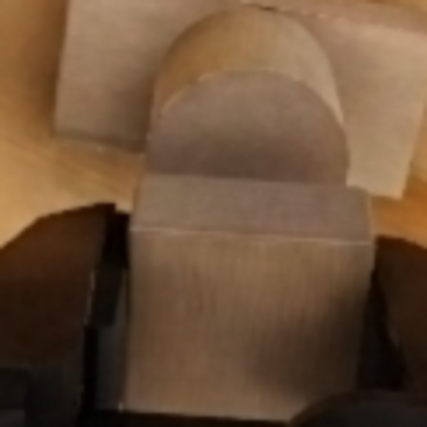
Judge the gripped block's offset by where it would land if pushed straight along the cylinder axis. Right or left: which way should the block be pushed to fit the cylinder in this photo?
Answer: It should be pushed to the right.
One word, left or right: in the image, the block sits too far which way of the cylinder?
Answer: left
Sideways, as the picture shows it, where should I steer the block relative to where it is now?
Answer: Further right
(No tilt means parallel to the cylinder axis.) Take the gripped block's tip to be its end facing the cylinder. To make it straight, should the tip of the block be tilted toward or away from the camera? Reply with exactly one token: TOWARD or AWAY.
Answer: AWAY
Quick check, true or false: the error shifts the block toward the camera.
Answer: False
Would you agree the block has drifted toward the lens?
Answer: No
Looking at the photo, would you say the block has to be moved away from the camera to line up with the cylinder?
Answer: No
